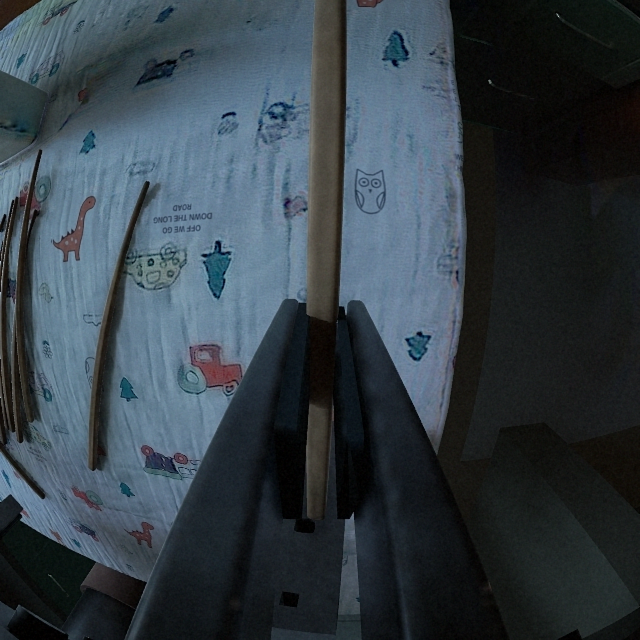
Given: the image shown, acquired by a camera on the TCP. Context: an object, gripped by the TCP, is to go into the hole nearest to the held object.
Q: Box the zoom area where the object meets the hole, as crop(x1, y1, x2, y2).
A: crop(250, 450, 350, 550)
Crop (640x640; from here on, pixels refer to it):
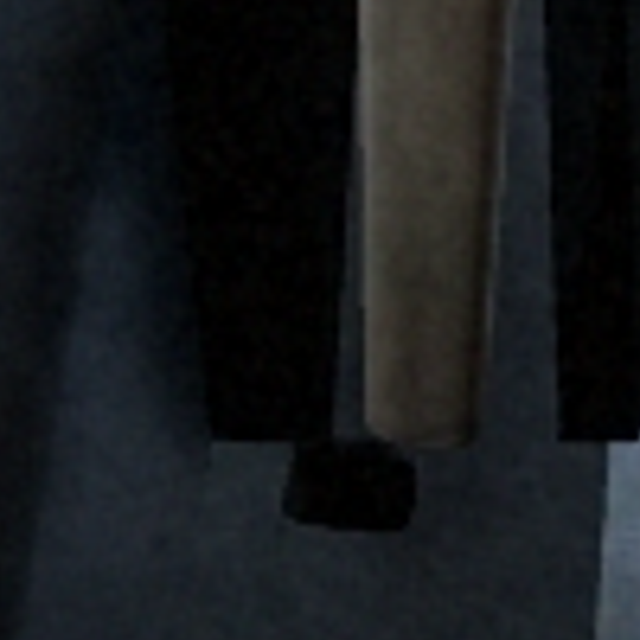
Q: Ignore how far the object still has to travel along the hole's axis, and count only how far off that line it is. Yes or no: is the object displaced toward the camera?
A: No
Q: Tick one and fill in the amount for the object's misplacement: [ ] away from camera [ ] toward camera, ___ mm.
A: Away from camera, 2 mm
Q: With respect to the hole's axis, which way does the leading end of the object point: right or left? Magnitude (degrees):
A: Right, 0.3°
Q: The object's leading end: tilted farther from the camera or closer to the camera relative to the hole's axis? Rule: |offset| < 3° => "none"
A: Farther
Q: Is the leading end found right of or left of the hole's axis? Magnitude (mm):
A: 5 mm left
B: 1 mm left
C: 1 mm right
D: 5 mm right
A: D
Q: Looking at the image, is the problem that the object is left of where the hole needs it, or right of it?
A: It's right of it.
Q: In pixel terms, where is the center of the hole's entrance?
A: (351, 483)
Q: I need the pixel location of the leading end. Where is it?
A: (427, 412)
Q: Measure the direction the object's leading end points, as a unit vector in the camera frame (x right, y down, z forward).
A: [-0.02, 0.90, 0.43]
